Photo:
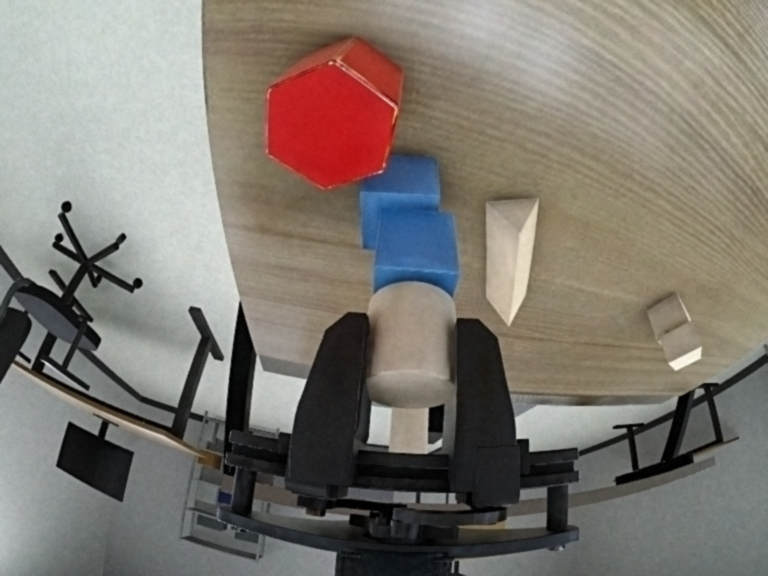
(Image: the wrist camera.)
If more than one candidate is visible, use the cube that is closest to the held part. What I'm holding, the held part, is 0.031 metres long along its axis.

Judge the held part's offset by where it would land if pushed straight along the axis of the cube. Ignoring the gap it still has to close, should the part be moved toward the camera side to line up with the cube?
Yes
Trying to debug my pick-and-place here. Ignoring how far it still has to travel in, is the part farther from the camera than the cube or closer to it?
Farther
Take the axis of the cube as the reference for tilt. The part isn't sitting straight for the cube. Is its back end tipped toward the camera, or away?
Toward
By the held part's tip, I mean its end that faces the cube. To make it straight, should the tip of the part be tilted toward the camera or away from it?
The tip should be tilted 1.9° toward the camera.
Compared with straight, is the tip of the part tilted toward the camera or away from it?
The tip is tilted 1.9° away from the camera.
